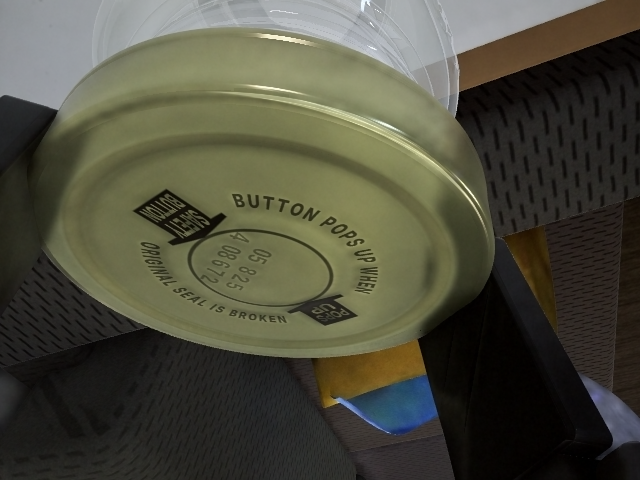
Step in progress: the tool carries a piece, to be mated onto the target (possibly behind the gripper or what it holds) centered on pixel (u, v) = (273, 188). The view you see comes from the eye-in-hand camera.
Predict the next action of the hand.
Swing the piece's back end 3° right and 16° to the near side, pivoting on its leading end. Then slide it straight on.
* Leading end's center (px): (272, 218)
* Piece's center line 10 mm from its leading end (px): (263, 271)
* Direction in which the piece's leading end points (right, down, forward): [0.07, -0.81, 0.58]
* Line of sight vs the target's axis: 33°
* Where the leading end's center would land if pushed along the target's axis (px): (275, 186)
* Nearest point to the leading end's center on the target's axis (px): (269, 220)
